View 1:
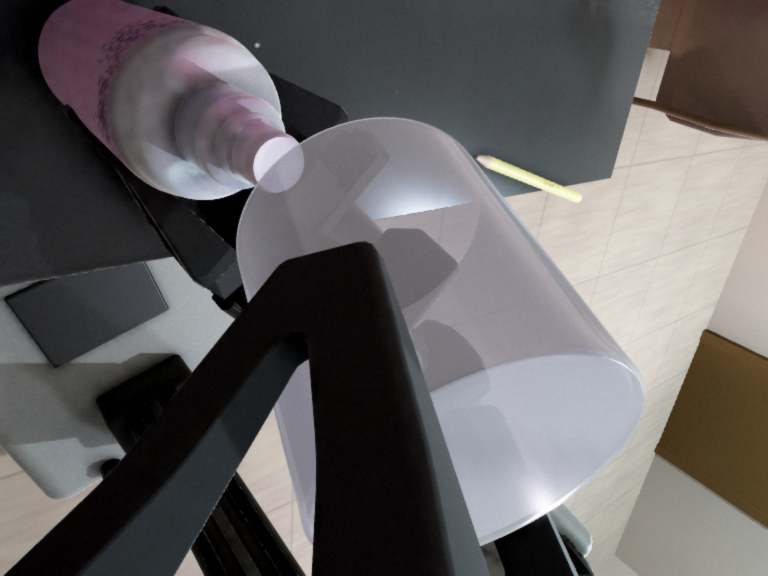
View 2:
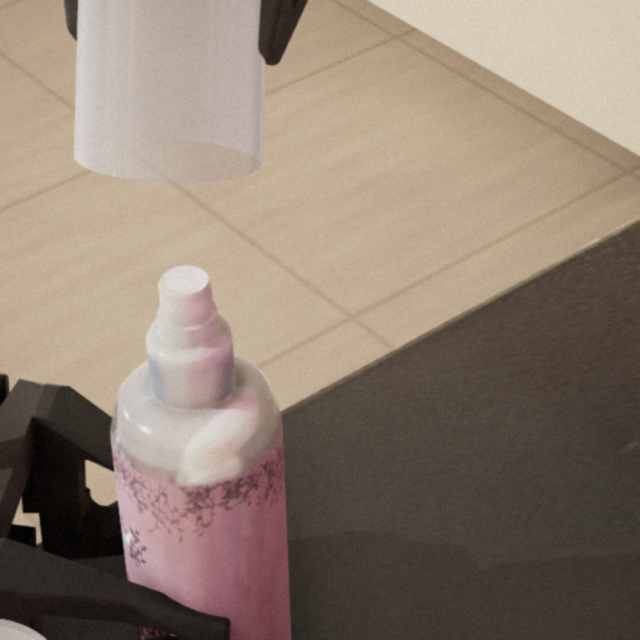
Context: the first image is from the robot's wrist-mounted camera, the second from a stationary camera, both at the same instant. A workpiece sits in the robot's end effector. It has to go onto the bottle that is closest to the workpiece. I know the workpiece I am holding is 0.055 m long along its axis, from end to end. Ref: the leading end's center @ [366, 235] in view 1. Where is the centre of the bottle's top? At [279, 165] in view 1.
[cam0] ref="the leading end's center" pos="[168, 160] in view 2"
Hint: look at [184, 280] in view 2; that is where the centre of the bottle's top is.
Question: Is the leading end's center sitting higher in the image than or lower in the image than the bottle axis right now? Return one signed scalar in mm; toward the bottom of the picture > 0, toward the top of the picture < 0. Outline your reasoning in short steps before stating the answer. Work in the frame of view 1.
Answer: Leading end at [366, 235], bottle at [279, 165]
Gap along the axis ≈ 38.3 mm
Pushed straight on, it lands at [276, 179]
Its miss has a component of 14.0 px toward the bottom of the picture
Scale that way ≈ 4.12 px/mm
Offset = 14.0 / 4.12 = 3.4 mm
Answer: 3.4

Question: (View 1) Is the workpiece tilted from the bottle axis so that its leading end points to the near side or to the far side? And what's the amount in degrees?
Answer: far side, 7 deg

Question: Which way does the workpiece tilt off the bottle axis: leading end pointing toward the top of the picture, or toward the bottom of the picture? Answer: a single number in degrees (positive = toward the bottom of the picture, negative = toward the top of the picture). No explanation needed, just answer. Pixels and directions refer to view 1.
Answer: -20

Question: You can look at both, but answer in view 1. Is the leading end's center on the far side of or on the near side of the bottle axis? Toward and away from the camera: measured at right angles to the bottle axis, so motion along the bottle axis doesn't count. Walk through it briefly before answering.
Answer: View 1: leading end at [366, 235], bottle at [279, 165]
View 2: leading end at [168, 160], bottle at [184, 280]
Let g be the gap along the axis, d the offset away from view 1's camera, and s the offset downward in view 1
s ≈ 3.4 mm
In view 1 it looks 21.2 mm out along the axis: 0.53 g + 0.85 d - 0.02 s = 21.2
In view 2 it looks 32.6 mm out along the axis: 0.8 g + 0.02 d + 0.61 s = 32.6
Solving: g = 38.1 mm, d = 1.2 mm
Answer: far side

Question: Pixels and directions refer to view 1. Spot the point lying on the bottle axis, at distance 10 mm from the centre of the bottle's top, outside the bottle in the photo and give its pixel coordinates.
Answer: [299, 177]

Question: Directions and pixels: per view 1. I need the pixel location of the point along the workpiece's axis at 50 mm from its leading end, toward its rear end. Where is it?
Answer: [468, 446]

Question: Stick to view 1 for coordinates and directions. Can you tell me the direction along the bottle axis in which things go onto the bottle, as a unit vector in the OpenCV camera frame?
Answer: [-0.60, -0.42, 0.69]

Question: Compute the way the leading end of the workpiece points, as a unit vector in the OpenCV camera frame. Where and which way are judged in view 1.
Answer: [-0.31, -0.65, 0.69]

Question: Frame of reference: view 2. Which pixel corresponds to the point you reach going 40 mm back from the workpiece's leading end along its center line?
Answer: [172, 11]

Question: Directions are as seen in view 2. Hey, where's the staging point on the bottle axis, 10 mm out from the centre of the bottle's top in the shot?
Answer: [181, 251]

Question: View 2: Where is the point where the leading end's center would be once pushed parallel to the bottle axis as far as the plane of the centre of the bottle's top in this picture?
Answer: [179, 273]

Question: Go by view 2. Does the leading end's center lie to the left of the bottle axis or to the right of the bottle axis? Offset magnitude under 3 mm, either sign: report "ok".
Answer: ok
